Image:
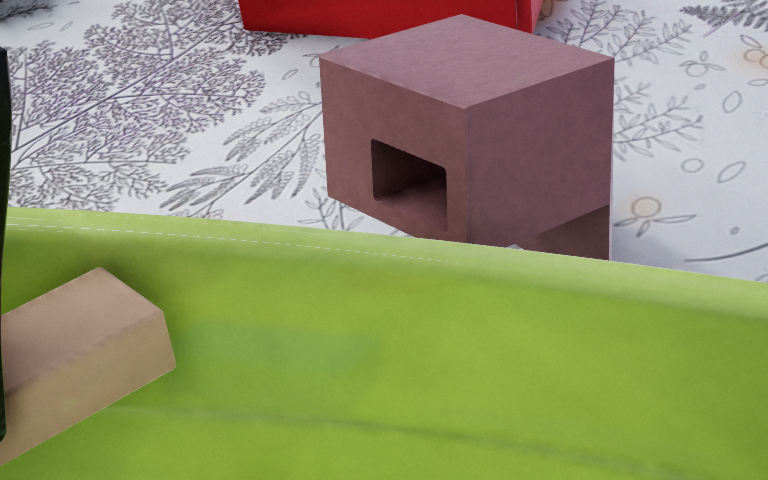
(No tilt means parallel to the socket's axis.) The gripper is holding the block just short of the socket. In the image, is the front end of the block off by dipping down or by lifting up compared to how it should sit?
up
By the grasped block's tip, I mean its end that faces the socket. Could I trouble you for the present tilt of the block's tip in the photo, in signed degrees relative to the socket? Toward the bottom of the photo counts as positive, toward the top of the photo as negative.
-7°
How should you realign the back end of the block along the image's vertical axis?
Tilt it up
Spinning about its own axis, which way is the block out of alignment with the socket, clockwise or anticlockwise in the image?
It's out clockwise.
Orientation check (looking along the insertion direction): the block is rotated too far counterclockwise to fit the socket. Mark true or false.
False
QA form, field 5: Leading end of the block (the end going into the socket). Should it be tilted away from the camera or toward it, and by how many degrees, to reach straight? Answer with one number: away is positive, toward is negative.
4°
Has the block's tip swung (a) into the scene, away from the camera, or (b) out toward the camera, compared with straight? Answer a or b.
b
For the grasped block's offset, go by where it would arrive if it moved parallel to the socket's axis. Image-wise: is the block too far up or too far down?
Too far down
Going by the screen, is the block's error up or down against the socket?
The error is down on the screen.
